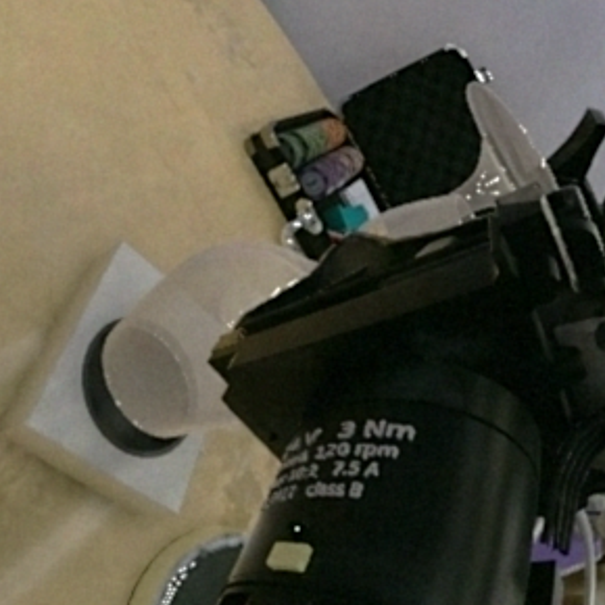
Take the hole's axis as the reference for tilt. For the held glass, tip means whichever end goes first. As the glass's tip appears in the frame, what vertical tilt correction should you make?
Tip tilted up
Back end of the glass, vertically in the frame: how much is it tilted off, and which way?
9°, up
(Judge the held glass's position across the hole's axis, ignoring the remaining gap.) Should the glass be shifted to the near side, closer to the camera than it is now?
No
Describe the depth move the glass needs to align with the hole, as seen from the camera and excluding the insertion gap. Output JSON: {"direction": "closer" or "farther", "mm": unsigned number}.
{"direction": "farther", "mm": 13}
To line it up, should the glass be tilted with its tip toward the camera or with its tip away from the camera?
Tilt it 12° with its tip away from the camera.
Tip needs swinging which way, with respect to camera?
Away from the camera.
